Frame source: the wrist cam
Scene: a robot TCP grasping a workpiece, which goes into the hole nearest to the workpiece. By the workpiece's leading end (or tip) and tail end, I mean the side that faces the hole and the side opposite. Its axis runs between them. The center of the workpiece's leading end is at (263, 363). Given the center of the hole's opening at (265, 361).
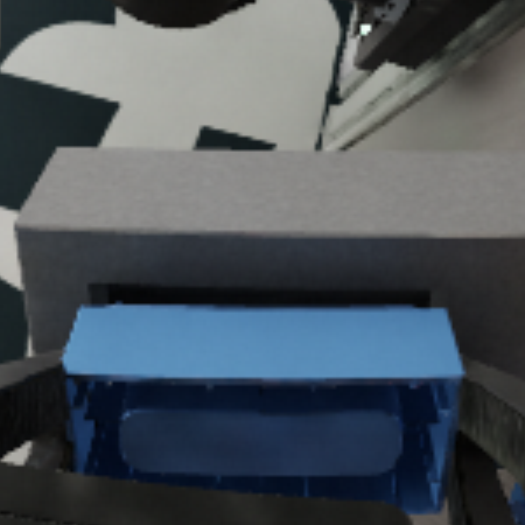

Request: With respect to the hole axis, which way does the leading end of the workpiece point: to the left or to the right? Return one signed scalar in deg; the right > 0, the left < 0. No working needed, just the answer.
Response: -1
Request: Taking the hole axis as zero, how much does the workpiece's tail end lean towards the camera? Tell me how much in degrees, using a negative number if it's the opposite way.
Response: 1
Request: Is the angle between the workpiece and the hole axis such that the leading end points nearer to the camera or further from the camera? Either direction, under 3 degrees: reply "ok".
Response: ok
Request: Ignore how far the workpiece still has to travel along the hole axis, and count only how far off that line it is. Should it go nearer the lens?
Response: No
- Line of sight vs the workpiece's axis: 38 degrees
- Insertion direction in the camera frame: [0.07, -0.35, 0.94]
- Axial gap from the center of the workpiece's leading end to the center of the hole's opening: 4 mm
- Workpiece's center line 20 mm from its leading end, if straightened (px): (258, 436)
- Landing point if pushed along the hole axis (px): (263, 352)
